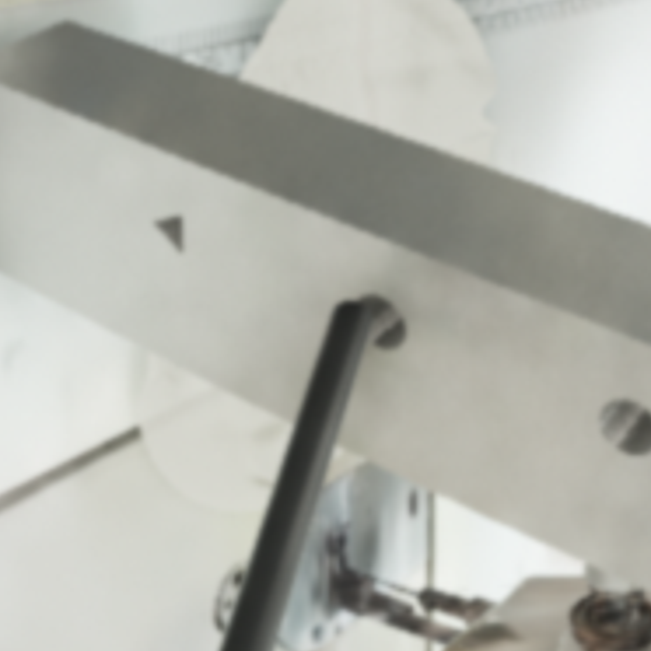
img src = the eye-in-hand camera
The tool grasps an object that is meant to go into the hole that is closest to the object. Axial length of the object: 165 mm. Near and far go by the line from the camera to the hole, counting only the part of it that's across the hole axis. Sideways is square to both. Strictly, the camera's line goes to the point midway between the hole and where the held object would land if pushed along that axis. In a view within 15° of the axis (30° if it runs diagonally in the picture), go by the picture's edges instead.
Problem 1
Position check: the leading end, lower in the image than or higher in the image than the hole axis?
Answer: higher
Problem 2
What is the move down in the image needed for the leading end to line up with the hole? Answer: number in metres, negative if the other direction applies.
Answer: 0.0038
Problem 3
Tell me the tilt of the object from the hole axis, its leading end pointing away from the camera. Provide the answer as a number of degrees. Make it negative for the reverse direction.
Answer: 10
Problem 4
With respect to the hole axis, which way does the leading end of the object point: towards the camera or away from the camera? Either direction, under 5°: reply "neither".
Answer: away
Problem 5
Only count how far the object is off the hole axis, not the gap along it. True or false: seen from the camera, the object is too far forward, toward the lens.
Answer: False
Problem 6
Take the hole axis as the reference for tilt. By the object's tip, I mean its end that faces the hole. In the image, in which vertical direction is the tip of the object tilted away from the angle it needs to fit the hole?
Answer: Up
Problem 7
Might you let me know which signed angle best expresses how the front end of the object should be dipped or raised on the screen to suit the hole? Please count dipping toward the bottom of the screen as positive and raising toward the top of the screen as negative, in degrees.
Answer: +21°
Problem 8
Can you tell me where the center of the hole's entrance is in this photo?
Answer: [379, 322]
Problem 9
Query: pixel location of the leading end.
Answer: [352, 315]
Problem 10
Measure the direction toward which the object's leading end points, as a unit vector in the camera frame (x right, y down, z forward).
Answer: [0.16, -0.56, 0.81]
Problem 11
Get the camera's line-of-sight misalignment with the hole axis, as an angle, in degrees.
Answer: 46
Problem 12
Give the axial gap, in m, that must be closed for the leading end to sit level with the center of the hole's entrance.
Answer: 0.0023 m
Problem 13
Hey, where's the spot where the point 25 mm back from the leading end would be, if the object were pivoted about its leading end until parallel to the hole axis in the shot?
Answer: [264, 388]
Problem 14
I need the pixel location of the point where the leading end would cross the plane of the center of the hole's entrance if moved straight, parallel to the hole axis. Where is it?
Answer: [360, 309]
